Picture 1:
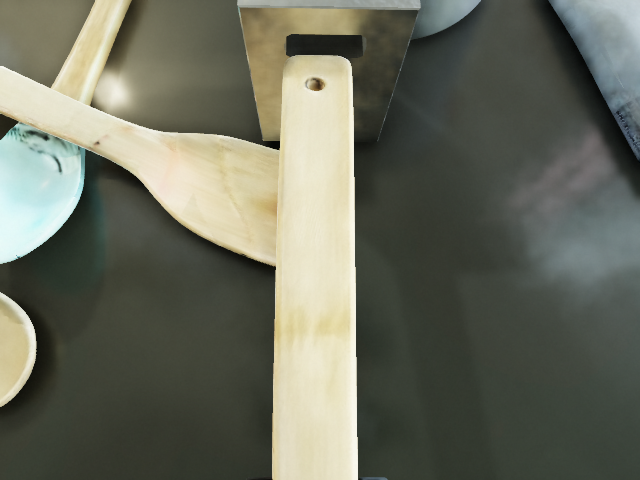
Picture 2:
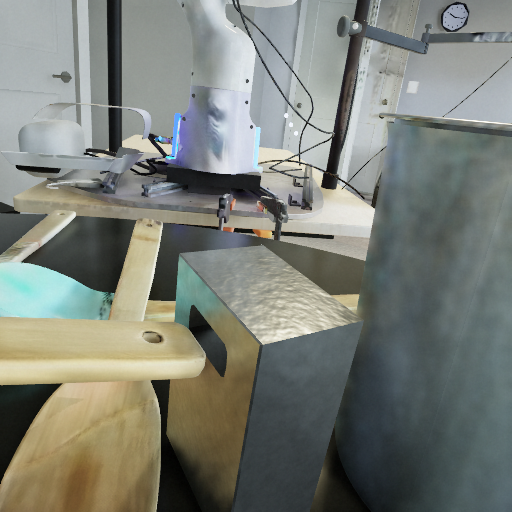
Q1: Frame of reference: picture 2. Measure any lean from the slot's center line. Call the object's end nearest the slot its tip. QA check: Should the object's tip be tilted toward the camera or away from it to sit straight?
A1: The tip should be tilted 6.4° toward the camera.
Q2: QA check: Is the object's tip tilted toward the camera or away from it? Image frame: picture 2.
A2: The tip is tilted 6.4° away from the camera.
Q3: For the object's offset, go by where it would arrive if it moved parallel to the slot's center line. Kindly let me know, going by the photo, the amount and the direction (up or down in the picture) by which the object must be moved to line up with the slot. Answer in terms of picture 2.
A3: Up, 2.2 mm
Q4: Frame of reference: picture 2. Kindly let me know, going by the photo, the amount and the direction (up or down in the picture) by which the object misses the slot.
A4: Down, 2.2 mm
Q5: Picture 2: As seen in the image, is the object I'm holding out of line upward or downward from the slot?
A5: downward
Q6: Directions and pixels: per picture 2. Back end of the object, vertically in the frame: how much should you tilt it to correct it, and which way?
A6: 9.3°, down
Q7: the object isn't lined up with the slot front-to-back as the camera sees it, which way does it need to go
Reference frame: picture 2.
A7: forward, toward the camera
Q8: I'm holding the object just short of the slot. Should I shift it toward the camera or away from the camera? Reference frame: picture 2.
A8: I should shift it toward the camera.
